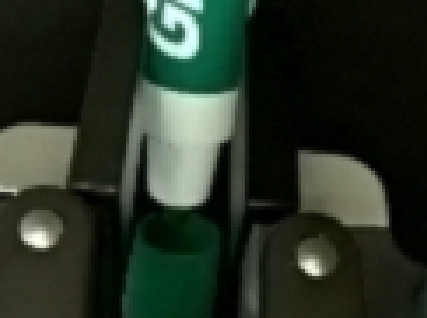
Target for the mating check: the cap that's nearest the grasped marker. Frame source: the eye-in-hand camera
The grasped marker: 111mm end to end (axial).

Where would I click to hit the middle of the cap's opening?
(179, 232)
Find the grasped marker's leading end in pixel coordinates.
(176, 222)
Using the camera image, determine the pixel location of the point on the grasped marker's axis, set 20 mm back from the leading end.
(185, 128)
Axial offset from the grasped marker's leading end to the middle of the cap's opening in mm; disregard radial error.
2.7 mm
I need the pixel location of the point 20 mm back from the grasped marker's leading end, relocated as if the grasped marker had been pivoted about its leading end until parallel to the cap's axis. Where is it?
(184, 129)
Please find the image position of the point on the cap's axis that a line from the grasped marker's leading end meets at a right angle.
(180, 220)
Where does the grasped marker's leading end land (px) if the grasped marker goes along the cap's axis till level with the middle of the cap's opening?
(175, 233)
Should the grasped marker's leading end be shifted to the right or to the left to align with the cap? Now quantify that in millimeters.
0.7 mm right
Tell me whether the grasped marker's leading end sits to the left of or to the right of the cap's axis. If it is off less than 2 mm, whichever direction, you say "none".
none
